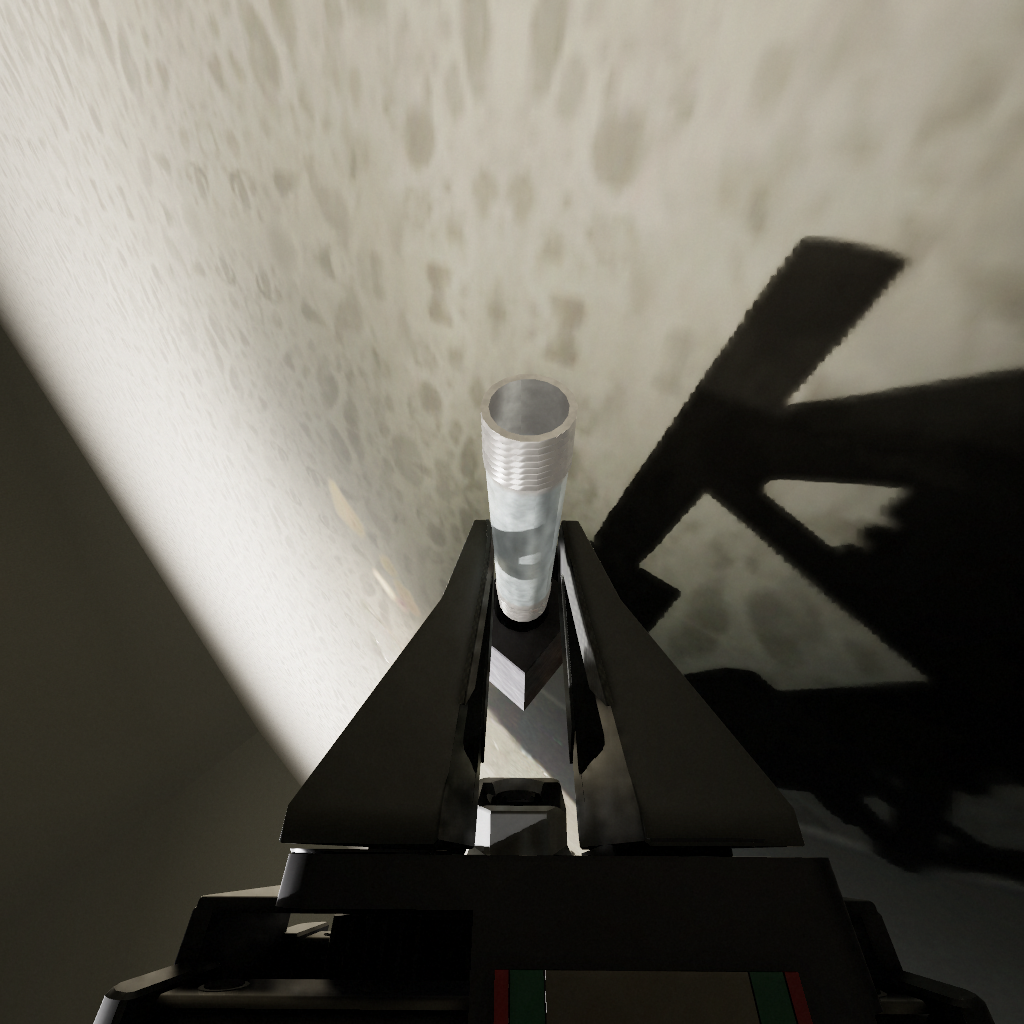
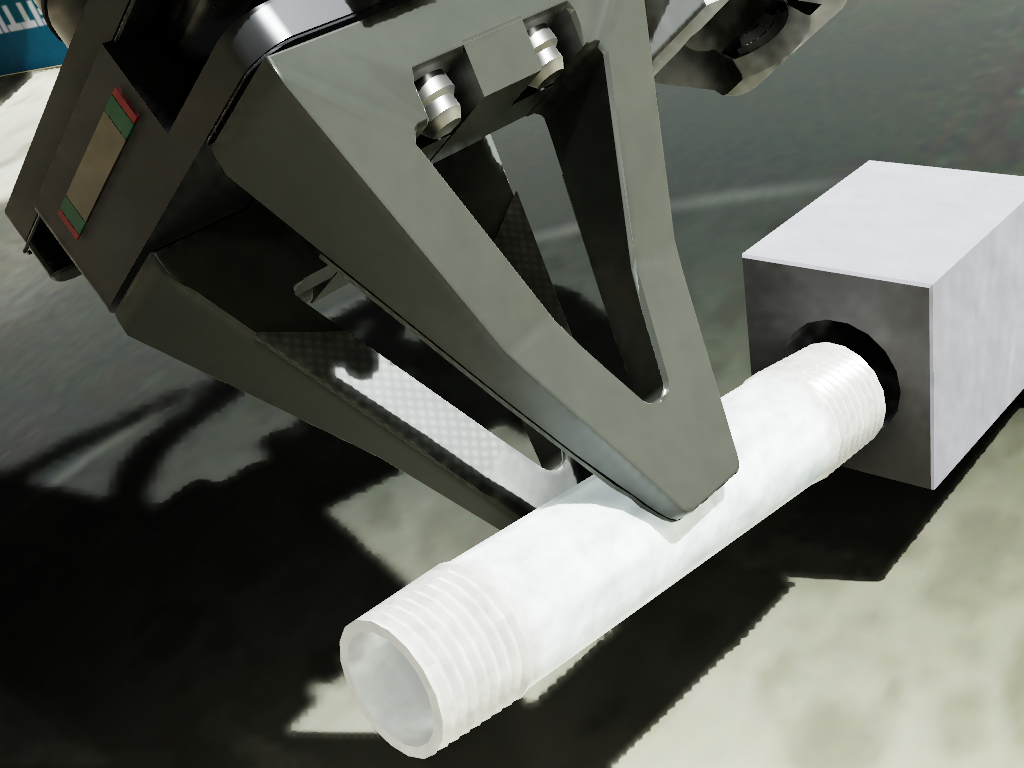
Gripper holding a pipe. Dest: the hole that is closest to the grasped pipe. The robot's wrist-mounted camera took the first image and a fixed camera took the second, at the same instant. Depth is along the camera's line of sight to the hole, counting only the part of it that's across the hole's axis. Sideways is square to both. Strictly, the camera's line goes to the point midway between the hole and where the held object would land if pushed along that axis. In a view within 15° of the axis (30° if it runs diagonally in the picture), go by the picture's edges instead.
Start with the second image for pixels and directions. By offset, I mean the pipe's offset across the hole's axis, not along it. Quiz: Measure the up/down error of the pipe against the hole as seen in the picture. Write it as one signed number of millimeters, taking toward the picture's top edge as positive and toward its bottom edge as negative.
-1.5 mm

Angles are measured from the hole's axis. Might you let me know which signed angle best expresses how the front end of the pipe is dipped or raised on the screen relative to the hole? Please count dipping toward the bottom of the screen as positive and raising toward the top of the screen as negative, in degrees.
+6°
